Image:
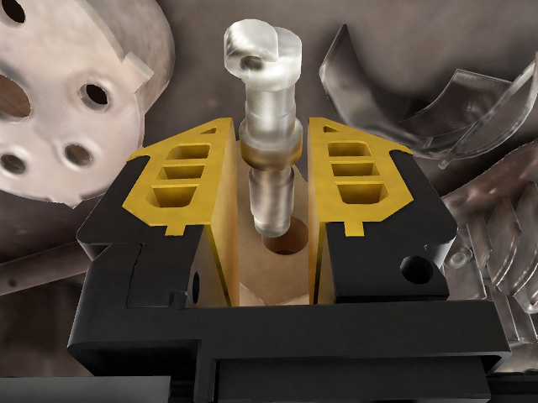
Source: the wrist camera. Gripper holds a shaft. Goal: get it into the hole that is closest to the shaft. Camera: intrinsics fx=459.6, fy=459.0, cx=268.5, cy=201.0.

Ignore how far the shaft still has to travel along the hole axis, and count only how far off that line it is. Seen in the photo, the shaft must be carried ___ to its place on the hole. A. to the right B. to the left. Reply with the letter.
A

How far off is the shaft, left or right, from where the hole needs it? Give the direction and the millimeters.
5.1 mm left

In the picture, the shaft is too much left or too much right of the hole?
Too much left

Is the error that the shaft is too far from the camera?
Yes
